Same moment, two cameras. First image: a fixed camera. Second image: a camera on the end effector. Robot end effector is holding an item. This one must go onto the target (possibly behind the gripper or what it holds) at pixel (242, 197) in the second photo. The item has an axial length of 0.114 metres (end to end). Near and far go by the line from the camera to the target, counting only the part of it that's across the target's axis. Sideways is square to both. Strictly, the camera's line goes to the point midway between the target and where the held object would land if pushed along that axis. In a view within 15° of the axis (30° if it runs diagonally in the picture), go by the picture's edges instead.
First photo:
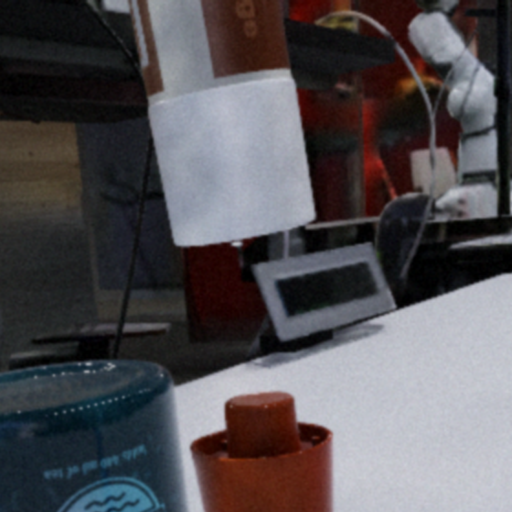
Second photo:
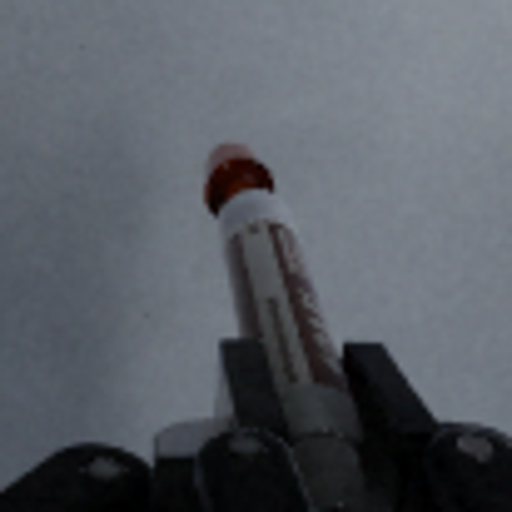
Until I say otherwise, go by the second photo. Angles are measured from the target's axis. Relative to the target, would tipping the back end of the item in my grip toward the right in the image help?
Yes

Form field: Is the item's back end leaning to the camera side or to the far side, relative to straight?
The back end leans 5° to the far side.
